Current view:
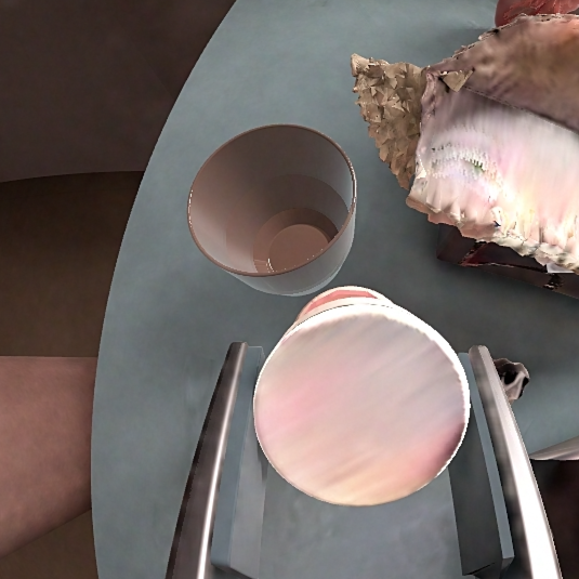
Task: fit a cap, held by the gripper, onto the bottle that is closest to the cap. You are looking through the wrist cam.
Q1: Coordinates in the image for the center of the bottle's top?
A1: (349, 343)
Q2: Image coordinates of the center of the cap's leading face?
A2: (358, 386)
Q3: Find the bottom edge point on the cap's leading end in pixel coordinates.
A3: (356, 462)
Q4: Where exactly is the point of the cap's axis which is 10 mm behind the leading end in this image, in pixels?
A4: (360, 402)
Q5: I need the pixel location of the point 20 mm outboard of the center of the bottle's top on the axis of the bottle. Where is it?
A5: (348, 340)
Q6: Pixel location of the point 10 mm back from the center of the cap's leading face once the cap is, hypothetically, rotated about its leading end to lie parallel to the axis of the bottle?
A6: (358, 389)
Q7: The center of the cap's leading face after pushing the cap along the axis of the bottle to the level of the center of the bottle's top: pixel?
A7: (357, 379)
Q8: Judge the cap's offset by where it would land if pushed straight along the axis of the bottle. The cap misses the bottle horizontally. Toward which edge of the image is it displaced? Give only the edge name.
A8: right
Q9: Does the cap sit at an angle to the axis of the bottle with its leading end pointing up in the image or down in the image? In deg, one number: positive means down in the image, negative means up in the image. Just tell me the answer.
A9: -16
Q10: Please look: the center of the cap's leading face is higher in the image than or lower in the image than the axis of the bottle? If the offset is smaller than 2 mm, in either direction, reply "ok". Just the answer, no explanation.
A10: lower
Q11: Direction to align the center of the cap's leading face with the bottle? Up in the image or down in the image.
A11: up
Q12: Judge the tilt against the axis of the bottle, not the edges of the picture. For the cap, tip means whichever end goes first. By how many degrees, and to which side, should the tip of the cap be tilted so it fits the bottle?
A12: 3° to the right
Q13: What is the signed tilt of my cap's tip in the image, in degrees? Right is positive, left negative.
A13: -3°
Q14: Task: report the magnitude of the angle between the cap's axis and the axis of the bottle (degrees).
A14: 16
